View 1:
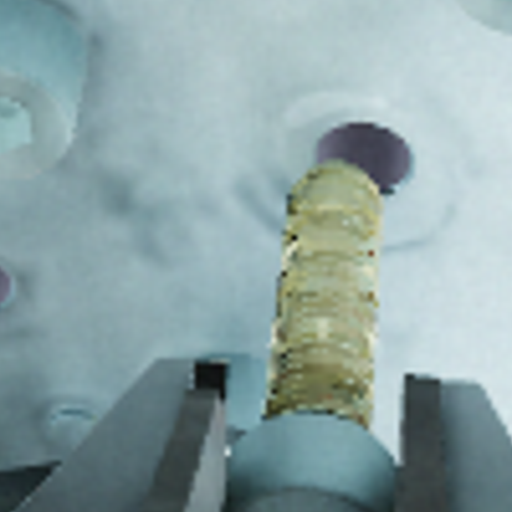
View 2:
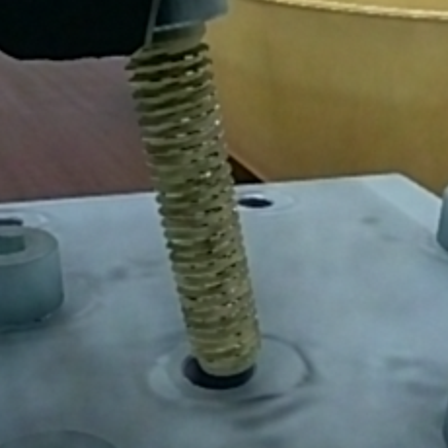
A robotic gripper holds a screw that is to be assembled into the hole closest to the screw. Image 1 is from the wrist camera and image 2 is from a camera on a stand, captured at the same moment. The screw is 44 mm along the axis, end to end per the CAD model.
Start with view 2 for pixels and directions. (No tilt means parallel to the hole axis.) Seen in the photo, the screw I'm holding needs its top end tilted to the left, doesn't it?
No
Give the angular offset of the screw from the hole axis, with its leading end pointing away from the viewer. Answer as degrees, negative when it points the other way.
-1.5
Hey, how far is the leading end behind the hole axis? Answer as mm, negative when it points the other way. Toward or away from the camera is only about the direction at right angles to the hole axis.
-2.3
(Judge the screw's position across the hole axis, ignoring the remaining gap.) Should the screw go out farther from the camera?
Yes
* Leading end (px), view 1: (334, 193)
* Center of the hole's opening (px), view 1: (362, 161)
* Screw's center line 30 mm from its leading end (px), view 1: (314, 431)
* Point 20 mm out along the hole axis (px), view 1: (349, 346)
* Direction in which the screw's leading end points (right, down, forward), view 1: [0.08, -0.42, 0.91]
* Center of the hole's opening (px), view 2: (219, 367)
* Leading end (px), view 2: (230, 361)
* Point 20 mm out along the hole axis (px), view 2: (221, 204)
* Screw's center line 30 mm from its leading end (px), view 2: (174, 87)
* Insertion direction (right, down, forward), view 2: [-0.06, 0.88, 0.47]
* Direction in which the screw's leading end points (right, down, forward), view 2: [0.13, 0.88, 0.45]
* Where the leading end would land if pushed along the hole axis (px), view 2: (230, 379)
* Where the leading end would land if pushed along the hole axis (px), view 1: (335, 172)
